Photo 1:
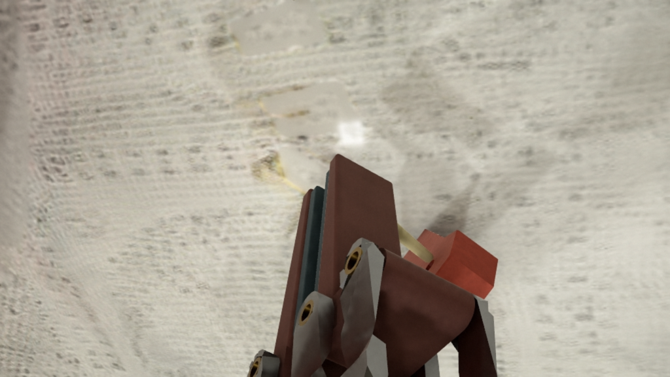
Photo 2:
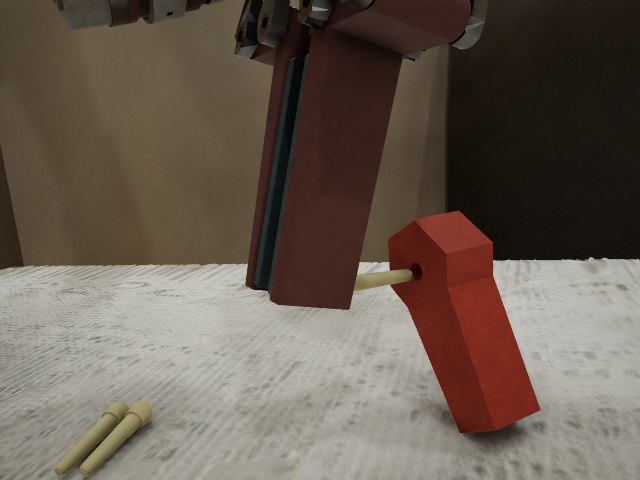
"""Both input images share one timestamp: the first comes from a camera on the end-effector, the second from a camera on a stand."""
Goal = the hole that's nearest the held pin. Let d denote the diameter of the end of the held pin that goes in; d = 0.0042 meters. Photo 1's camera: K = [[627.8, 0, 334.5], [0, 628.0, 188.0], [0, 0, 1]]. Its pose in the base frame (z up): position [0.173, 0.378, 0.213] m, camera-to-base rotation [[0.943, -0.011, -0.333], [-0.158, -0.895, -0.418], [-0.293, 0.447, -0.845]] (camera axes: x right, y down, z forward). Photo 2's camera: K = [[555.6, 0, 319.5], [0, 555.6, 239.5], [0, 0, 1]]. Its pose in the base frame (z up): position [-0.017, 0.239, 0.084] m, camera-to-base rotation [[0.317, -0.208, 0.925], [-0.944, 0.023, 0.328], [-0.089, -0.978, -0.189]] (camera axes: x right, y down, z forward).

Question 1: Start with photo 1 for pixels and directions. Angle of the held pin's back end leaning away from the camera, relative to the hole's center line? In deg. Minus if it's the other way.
-6

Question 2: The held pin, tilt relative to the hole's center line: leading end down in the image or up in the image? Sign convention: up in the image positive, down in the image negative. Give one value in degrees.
-3

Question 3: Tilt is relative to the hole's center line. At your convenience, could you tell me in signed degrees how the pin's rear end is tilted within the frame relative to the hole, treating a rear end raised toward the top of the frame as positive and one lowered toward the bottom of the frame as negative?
+3°

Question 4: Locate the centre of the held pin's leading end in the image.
[430, 259]

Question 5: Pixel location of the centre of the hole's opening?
[429, 266]

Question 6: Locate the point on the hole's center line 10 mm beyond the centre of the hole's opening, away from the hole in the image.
[404, 248]

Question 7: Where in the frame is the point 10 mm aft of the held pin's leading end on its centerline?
[407, 240]

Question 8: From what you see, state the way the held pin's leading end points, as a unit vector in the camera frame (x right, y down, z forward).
[0.76, 0.63, 0.13]

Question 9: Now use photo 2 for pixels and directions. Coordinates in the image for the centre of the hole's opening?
[416, 271]

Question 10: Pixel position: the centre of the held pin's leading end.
[410, 274]

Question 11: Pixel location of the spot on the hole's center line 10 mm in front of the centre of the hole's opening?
[387, 278]

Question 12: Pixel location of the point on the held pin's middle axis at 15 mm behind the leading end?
[363, 281]

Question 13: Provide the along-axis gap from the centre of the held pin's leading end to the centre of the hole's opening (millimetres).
0.8 mm

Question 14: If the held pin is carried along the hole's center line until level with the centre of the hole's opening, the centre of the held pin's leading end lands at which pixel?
[412, 274]

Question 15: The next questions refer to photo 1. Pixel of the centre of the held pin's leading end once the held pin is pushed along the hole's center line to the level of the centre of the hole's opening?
[433, 261]

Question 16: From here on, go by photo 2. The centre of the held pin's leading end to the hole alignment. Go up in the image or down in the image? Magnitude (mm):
Up, 0.5 mm

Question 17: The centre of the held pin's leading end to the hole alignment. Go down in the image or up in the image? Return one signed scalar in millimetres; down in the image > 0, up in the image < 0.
-0.5
